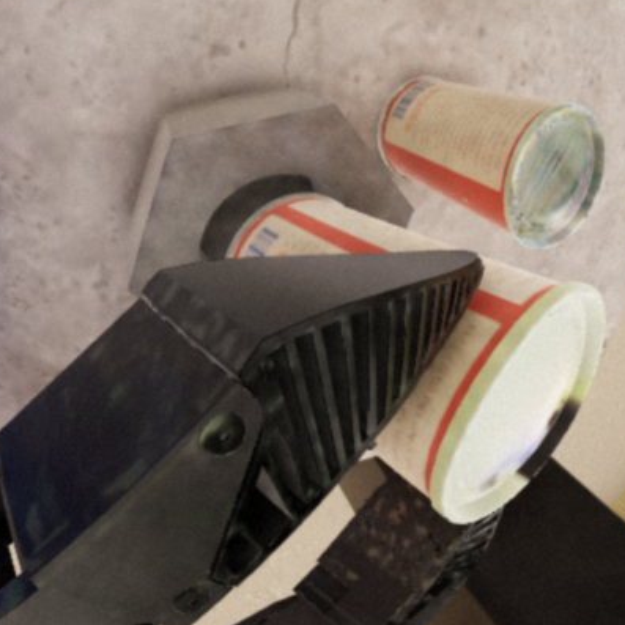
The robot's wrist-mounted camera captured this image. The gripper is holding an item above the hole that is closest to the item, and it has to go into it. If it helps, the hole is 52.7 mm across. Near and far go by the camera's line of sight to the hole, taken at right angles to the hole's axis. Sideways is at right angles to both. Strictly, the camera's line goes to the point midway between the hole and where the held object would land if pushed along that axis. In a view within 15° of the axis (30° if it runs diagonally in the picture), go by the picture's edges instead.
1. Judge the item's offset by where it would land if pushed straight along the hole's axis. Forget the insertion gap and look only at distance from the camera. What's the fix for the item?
Move it toward the camera.
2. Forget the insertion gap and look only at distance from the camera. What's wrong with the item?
Too far from the camera.
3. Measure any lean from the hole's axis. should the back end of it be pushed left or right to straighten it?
left
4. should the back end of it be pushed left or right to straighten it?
left
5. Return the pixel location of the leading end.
[296, 271]
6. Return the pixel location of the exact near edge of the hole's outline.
[238, 188]
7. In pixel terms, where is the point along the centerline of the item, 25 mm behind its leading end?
[342, 300]
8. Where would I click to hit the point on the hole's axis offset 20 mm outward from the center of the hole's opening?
[300, 281]
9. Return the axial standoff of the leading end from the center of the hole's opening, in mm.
8
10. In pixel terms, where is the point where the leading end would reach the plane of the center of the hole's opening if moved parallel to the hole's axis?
[289, 260]
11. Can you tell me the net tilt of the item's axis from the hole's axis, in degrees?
12.8
